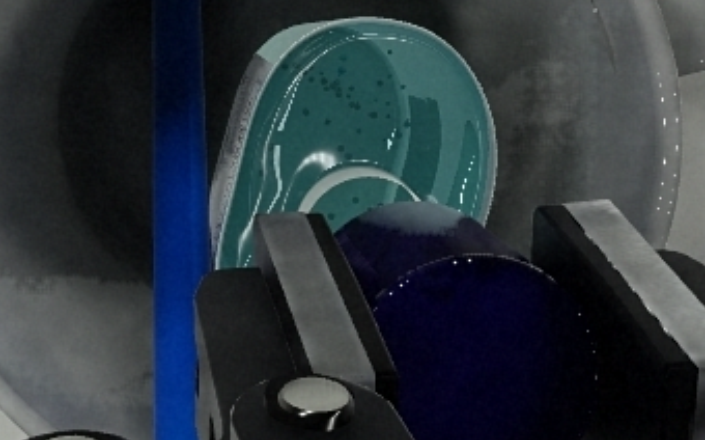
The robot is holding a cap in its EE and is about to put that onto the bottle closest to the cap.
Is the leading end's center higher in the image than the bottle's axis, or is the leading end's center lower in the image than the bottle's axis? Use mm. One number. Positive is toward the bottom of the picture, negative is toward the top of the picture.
+4.5

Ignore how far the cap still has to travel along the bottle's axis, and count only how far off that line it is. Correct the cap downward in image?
No

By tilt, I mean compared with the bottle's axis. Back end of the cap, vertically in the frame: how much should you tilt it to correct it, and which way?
5°, up

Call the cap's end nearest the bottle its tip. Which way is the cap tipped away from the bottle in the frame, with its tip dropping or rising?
rising

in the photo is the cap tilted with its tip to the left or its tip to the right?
left

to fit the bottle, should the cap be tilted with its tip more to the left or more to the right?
right
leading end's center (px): [408, 306]
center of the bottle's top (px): [355, 231]
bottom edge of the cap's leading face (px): [403, 409]
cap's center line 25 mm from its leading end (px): [468, 379]
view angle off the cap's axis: 19°
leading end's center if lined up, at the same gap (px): [377, 262]
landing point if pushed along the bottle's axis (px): [381, 269]
